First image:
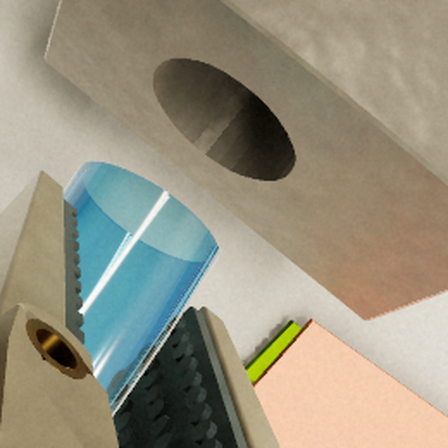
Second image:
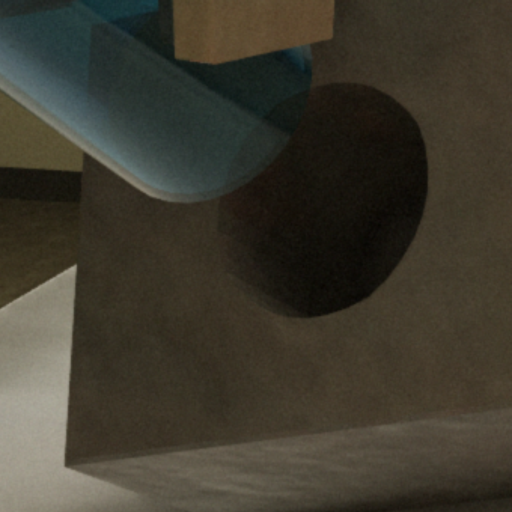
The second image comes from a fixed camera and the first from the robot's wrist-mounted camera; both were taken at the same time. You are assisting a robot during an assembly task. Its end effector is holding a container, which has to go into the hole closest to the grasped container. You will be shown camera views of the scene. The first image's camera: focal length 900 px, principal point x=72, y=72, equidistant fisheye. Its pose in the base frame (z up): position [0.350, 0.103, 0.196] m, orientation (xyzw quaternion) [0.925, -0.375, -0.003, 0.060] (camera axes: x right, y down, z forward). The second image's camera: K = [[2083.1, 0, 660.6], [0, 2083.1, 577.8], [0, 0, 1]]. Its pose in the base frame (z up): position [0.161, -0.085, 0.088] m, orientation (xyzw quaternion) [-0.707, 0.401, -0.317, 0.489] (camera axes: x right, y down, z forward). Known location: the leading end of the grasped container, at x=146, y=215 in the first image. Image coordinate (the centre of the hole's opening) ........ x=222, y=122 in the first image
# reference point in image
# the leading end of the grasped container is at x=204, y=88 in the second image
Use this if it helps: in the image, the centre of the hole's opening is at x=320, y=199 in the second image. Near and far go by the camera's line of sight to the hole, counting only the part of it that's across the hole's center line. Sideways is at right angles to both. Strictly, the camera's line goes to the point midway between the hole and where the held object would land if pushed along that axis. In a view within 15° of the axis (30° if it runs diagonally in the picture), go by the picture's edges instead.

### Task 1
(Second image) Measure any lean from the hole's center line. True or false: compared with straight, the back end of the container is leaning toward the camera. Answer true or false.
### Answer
true
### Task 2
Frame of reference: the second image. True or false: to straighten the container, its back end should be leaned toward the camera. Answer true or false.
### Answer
false
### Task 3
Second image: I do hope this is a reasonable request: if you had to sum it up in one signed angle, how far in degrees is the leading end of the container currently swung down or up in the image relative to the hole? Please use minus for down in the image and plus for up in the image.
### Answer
-3°
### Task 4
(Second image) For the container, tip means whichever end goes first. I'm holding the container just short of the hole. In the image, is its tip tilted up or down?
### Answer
Down
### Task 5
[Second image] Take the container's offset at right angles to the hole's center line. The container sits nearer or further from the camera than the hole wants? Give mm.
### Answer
Further, 2.4 mm.
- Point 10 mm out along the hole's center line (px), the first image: x=187, y=164
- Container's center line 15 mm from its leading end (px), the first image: x=92, y=294
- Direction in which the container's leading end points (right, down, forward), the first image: [0.56, -0.72, 0.41]
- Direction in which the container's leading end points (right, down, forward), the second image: [0.32, 0.20, 0.92]
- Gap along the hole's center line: 22.6 mm
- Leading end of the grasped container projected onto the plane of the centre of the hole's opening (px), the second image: x=321, y=166
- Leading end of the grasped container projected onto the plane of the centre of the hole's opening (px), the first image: x=229, y=113
